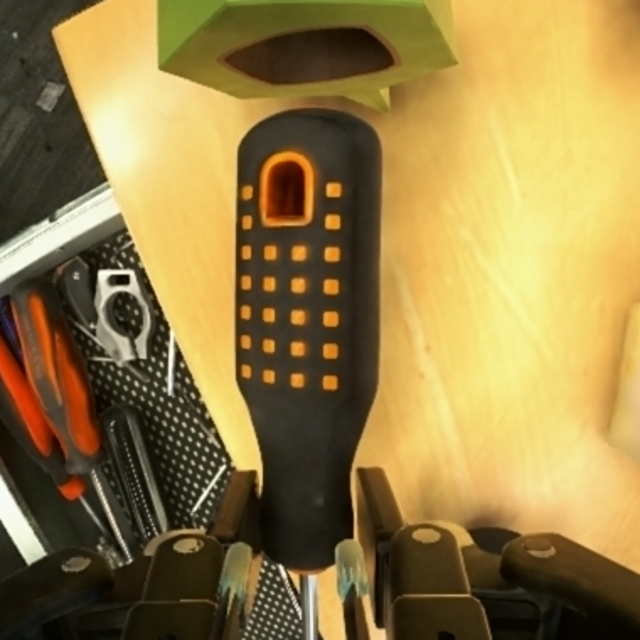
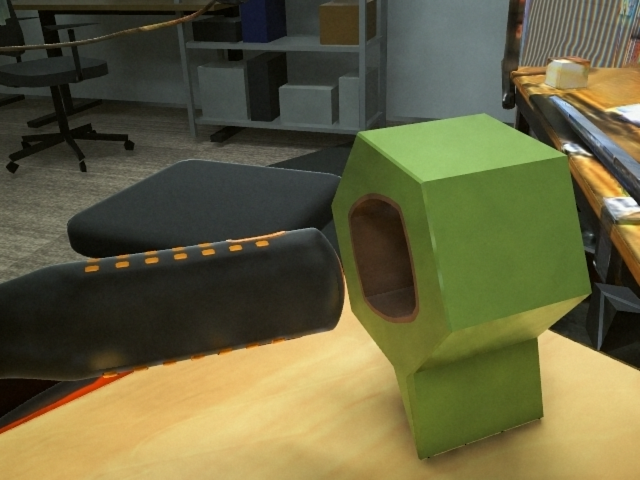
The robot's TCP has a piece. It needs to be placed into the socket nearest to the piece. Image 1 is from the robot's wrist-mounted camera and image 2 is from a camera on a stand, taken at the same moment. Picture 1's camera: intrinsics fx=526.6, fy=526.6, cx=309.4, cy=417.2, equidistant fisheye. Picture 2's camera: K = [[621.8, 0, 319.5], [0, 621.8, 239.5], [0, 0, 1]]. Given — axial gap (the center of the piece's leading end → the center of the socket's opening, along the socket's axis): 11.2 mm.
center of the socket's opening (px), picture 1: (312, 59)
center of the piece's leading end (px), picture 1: (313, 109)
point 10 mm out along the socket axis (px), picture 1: (314, 100)
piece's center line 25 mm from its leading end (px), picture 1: (312, 219)
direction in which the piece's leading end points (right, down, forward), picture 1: [0.01, -0.96, -0.28]
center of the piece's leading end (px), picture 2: (340, 275)
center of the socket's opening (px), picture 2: (380, 258)
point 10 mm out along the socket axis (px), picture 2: (345, 266)
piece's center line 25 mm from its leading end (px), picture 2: (244, 292)
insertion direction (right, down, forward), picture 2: [0.93, -0.19, 0.33]
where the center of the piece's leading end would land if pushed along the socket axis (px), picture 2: (379, 266)
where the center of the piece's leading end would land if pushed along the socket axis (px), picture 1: (310, 63)
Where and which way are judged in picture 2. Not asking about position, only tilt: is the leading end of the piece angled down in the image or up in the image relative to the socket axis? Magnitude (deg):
3° down
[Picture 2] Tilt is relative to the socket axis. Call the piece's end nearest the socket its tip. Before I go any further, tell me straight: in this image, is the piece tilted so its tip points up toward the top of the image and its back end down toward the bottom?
No
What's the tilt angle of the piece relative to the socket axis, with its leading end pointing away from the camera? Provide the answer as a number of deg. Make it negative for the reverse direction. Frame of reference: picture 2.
-3
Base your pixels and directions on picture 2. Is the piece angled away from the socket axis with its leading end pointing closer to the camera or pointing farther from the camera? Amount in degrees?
3° closer
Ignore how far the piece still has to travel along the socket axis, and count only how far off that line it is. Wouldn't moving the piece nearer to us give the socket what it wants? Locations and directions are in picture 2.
Yes
